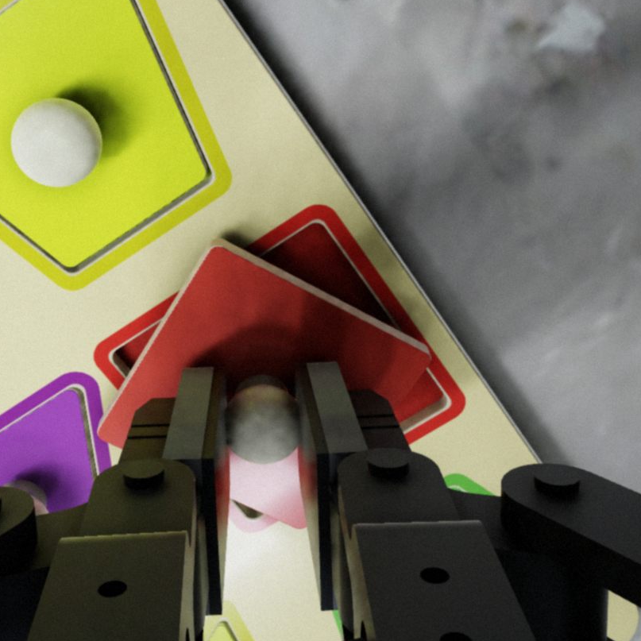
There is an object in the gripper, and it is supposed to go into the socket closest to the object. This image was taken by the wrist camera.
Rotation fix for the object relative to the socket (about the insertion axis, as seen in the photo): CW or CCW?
CW

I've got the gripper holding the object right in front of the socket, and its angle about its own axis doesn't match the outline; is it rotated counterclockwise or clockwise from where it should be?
It's rotated 25° counterclockwise from where it should be.

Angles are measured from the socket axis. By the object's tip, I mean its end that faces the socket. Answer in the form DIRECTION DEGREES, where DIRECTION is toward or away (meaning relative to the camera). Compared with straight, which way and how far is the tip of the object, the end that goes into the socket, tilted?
toward 2

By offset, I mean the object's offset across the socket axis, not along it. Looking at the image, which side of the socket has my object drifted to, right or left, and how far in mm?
Left, 4 mm
